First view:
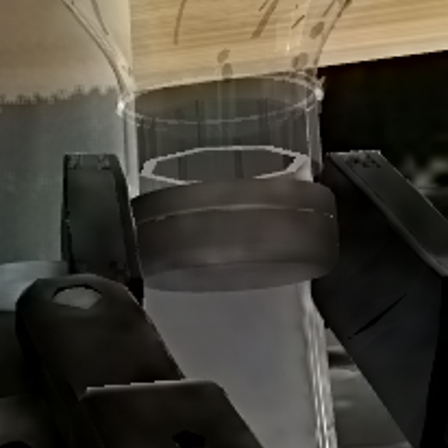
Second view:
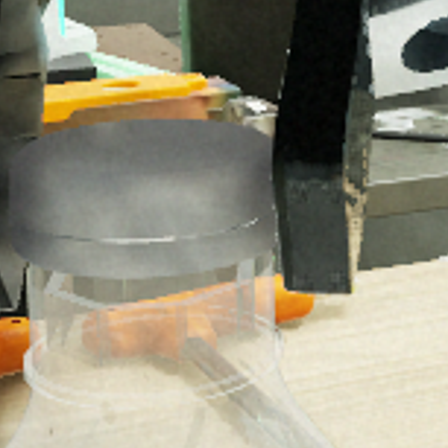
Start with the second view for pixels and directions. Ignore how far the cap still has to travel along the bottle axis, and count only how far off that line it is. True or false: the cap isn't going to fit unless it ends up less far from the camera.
False
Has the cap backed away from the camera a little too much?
No
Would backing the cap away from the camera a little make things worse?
No
